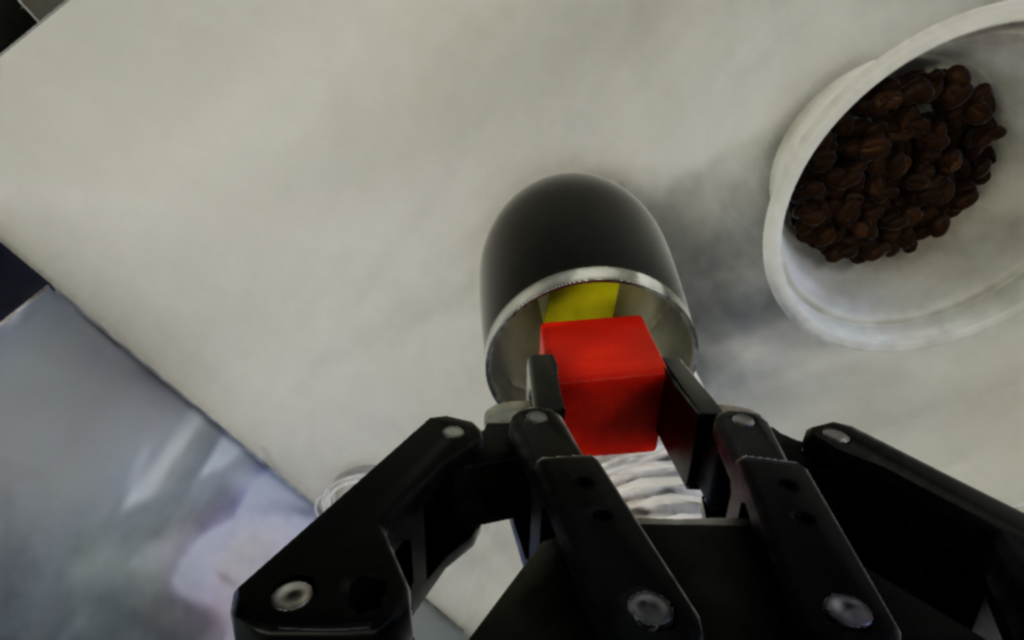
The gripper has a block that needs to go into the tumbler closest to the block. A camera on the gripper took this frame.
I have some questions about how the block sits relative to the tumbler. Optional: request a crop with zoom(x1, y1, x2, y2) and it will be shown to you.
zoom(350, 90, 770, 510)
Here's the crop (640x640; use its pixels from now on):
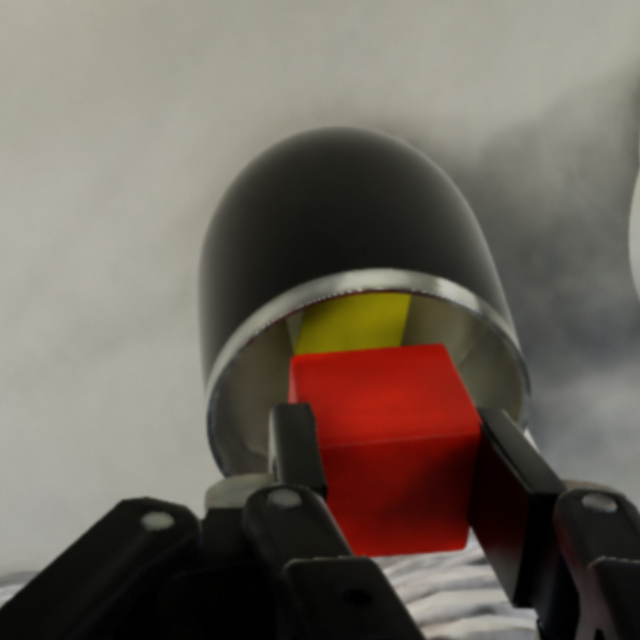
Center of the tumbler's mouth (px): (367, 423)
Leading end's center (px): (362, 399)
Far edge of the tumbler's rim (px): (388, 527)
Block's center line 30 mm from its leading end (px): (381, 485)
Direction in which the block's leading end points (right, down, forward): [-0.01, -0.53, 0.85]
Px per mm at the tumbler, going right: 4.1
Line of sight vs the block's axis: 36°
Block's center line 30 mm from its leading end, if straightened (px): (380, 491)
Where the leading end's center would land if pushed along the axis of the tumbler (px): (359, 387)
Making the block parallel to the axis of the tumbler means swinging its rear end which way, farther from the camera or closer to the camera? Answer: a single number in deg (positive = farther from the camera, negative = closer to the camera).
+3
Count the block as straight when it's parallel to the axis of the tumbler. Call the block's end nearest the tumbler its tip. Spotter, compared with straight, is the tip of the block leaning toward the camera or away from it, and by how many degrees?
Away from the camera, 3°
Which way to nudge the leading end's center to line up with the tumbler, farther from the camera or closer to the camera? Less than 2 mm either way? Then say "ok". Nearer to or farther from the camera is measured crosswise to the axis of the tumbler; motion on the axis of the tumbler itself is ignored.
Farther
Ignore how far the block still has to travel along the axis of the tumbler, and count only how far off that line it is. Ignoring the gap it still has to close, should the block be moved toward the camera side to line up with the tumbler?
No
